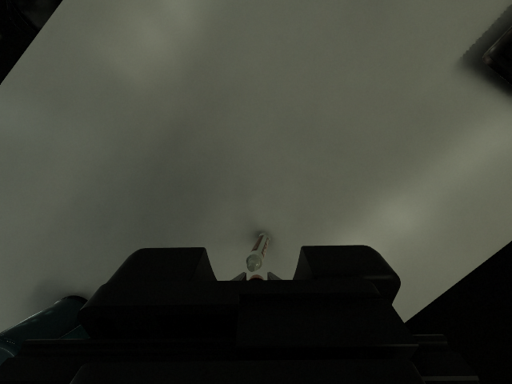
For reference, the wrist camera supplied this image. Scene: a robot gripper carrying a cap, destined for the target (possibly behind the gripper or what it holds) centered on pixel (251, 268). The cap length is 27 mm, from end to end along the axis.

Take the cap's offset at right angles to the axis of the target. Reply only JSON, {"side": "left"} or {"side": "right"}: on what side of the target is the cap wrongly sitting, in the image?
{"side": "right"}
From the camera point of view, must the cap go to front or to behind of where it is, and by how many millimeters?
To front, 1.9 mm
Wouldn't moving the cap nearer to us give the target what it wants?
Yes
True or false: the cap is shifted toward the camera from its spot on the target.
False
